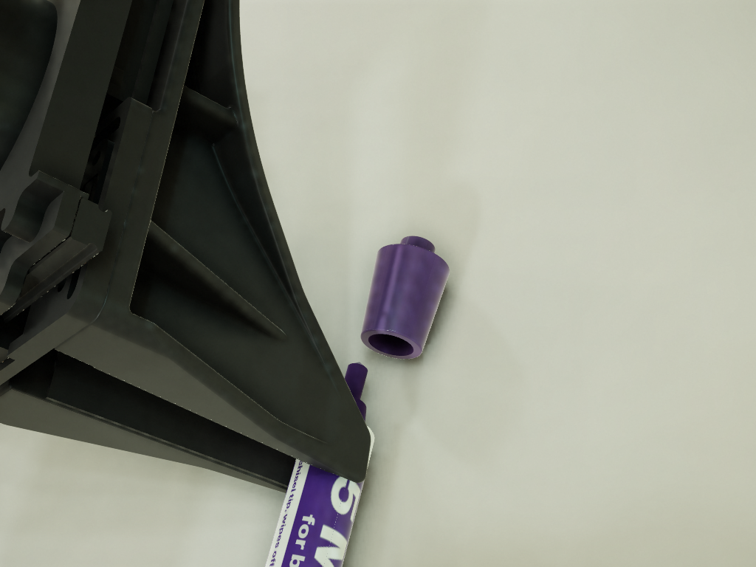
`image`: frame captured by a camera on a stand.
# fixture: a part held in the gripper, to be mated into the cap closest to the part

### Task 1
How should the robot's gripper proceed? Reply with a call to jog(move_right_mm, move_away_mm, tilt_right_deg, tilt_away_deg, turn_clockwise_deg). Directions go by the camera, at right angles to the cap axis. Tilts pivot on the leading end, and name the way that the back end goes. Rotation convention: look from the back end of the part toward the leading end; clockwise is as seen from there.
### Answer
jog(6.1, -4.7, 0, 8, 0)

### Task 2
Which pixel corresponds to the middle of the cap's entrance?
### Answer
(390, 344)

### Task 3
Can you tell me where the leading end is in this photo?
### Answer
(359, 362)

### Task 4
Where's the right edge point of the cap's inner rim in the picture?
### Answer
(413, 351)

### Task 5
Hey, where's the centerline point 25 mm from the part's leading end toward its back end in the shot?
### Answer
(334, 452)

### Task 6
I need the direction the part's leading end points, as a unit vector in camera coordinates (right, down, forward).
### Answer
[0.22, -0.80, 0.55]

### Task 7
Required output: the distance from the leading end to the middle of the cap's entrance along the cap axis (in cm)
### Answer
0.45

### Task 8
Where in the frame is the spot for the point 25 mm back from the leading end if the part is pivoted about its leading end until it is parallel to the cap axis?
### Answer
(332, 457)

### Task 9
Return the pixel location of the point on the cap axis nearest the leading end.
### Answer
(386, 361)

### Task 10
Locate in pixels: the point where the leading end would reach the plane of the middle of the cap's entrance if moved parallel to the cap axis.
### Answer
(364, 345)

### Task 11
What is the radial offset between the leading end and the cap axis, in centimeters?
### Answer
0.77
